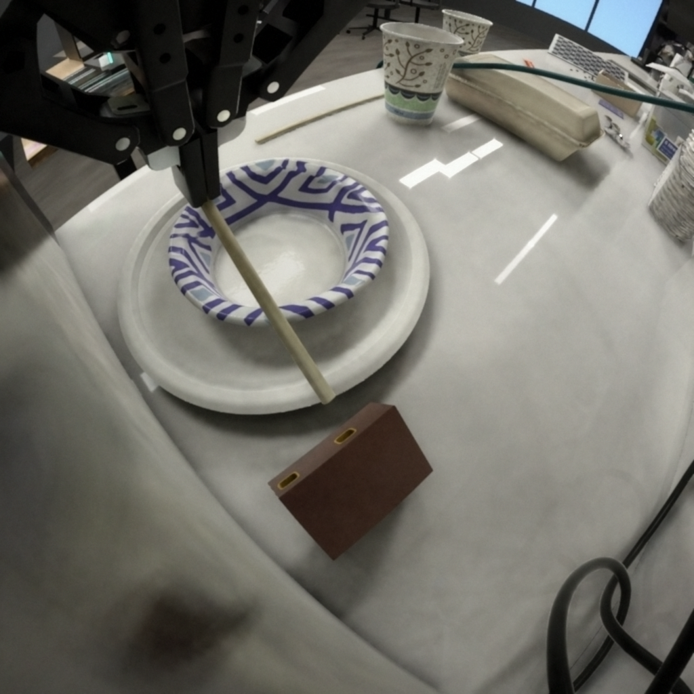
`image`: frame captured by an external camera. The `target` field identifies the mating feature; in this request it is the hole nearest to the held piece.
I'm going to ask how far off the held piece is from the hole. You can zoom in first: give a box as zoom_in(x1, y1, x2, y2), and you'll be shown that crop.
zoom_in(270, 320, 410, 460)
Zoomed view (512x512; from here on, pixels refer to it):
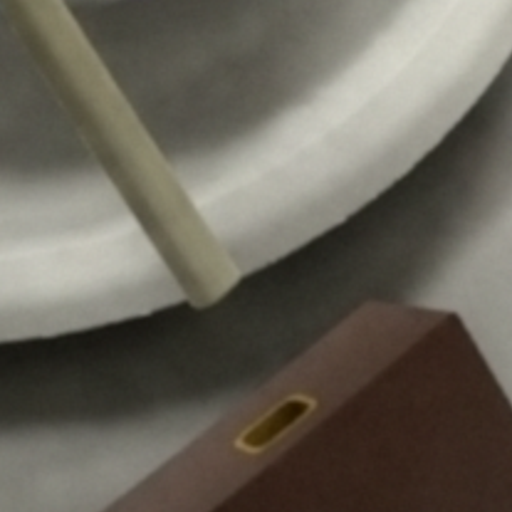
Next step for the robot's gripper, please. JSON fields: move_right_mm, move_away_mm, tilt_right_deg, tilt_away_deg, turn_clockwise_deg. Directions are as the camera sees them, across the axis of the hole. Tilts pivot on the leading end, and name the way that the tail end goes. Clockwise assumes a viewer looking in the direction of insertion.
{"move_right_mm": -2.8, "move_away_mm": -4.0, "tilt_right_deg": 1, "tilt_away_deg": 0, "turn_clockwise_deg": 20}
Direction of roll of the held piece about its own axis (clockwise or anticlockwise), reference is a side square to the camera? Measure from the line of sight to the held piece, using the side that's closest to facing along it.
Anticlockwise
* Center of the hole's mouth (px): (275, 423)
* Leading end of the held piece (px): (218, 293)
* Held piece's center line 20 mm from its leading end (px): (123, 148)
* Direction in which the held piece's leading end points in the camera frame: [0.52, 0.84, 0.16]
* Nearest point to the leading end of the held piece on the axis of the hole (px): (203, 314)
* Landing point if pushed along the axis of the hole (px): (288, 399)
